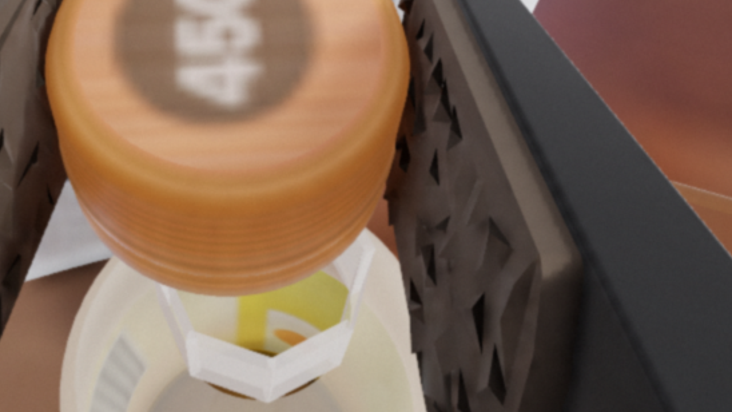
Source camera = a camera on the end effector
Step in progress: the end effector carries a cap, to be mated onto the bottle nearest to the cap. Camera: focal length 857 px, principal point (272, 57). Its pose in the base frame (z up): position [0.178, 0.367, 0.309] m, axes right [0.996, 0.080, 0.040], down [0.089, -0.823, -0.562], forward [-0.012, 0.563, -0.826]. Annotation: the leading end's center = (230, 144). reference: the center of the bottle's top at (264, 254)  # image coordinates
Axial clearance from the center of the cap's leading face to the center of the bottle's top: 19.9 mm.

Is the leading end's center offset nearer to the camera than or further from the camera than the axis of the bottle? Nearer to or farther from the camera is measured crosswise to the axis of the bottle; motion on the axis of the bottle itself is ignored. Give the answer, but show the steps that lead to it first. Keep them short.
Leading end at (230, 144), bottle at (264, 254)
Gap along the axis ≈ 19.9 mm
Pushed straight on, it lands at (230, 223)
Its miss has a component of 30.2 px further from the camera
Scale that way ≈ 7.94 px/mm
Offset = 30.2 / 7.94 = 3.8 mm
Final answer: Further
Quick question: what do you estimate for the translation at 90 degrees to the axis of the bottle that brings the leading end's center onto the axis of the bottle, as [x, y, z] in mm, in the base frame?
[4.4, -3.6, 0.0]
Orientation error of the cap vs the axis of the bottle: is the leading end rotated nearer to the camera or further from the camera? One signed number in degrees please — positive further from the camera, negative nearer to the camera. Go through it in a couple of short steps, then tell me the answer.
Leading end at (230, 144)
10 mm back along its center line: (229, 91)
If it were straight, that would be at (229, 92)
The difference has a component of 1.2 px further from the camera
At about 9.28 px/mm, that's 1.2 / 9.28 = 0.1 mm
Its top leans asin(0.1 / 10) = 1° that way, so its leading end points nearer to the camera
Final answer: -1
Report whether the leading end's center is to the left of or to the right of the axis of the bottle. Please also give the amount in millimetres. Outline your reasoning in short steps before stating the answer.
Leading end at (230, 144), bottle at (264, 254)
Gap along the axis ≈ 19.9 mm
Pushed straight on, it lands at (230, 223)
Its miss has a component of 35.2 px to the left
Scale that way ≈ 8.38 px/mm
Offset = 35.2 / 8.38 = 4.2 mm
Final answer: Left, 4.2 mm
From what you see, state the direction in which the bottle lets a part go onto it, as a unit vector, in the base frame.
[0.00, 0.00, -1.00]
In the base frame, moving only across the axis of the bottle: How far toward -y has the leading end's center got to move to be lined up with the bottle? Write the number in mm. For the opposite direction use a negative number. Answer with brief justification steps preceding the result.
Move to the right ≈ 4.2 mm, along [1.00, 0.06, 0.00]
Move further from the camera ≈ -3.8 mm, along [-0.06, 1.00, 0.00]
y: 4.2 × 0.06 + -3.8 × 1.0 = -3.5 mm
Final answer: 3.5
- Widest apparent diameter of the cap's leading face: 316 px
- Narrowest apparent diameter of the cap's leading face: 277 px
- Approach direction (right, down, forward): [-0.04, 0.56, 0.83]
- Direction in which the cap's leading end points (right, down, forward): [-0.04, 0.57, 0.82]
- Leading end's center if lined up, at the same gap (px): (270, 180)
